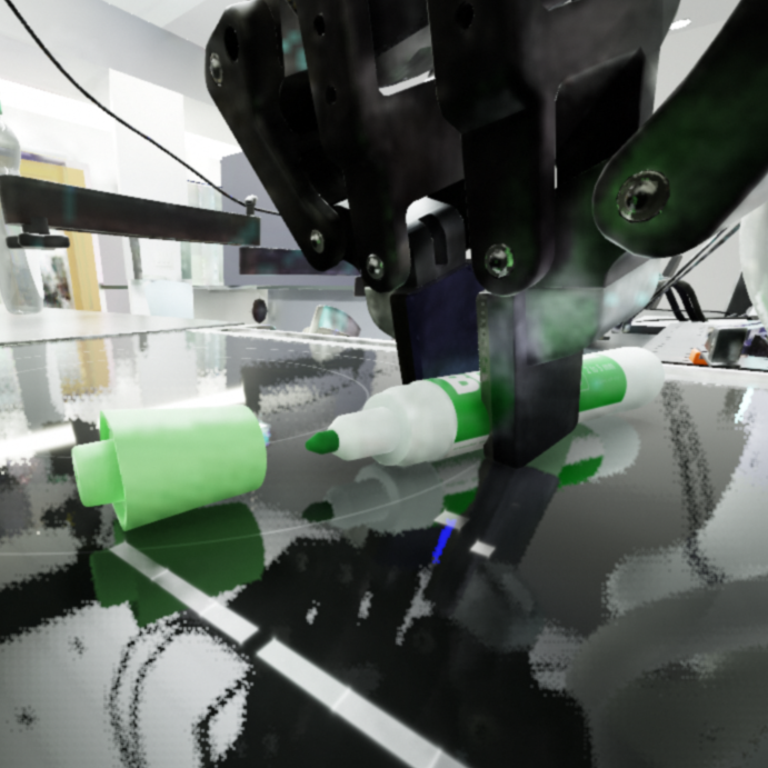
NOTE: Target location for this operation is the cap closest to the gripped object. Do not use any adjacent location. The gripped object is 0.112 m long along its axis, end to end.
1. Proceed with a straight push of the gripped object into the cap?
Yes. It's lined up and straight, so slide it straight in.
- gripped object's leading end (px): [307, 446]
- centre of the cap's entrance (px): [246, 447]
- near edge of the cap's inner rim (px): [263, 444]
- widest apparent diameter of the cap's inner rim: 78 px
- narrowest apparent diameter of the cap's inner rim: 32 px
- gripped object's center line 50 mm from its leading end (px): [483, 408]
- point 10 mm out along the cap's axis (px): [294, 439]
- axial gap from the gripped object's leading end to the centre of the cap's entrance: 13.1 mm
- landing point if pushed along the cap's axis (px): [245, 457]
